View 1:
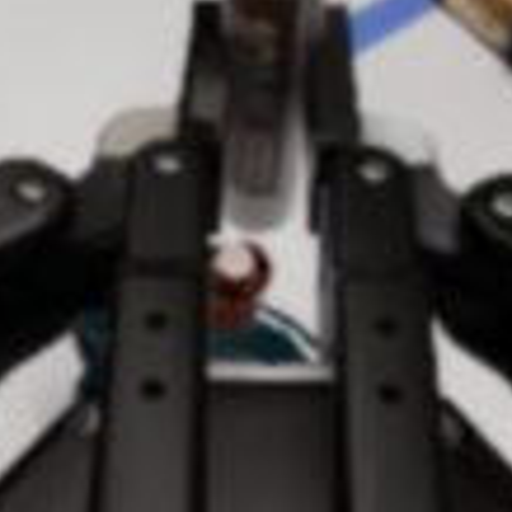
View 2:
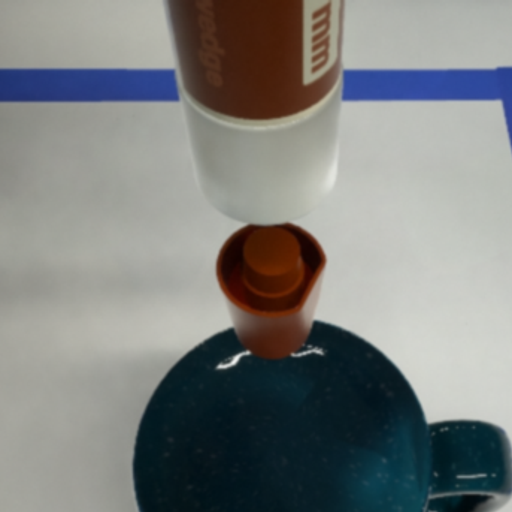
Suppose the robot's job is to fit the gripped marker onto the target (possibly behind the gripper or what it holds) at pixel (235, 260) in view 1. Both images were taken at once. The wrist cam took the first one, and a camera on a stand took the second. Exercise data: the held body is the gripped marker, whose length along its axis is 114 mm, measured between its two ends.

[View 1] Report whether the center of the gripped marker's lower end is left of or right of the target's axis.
Right
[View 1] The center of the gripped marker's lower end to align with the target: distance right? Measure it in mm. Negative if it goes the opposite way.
-3.4
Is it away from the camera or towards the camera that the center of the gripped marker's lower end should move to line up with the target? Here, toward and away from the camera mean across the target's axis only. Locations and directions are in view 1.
Towards
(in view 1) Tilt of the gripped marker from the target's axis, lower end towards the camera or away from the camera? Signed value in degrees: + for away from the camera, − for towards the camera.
3
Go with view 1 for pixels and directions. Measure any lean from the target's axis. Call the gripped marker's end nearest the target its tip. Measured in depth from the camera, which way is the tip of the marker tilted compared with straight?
Away from the camera
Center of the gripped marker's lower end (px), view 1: x=257, y=197
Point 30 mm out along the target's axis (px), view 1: x=241, y=195
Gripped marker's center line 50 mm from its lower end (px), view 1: x=268, y=68
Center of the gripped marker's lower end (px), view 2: x=266, y=169
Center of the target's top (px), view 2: x=271, y=250
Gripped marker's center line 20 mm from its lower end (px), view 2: x=257, y=37
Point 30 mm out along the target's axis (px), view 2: x=270, y=122
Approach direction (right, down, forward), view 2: [-0.08, 0.43, 0.90]
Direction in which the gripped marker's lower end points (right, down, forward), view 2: [-0.05, 0.48, 0.88]
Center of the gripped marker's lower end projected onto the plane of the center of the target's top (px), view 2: x=268, y=272
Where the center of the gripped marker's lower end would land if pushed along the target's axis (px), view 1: x=250, y=254
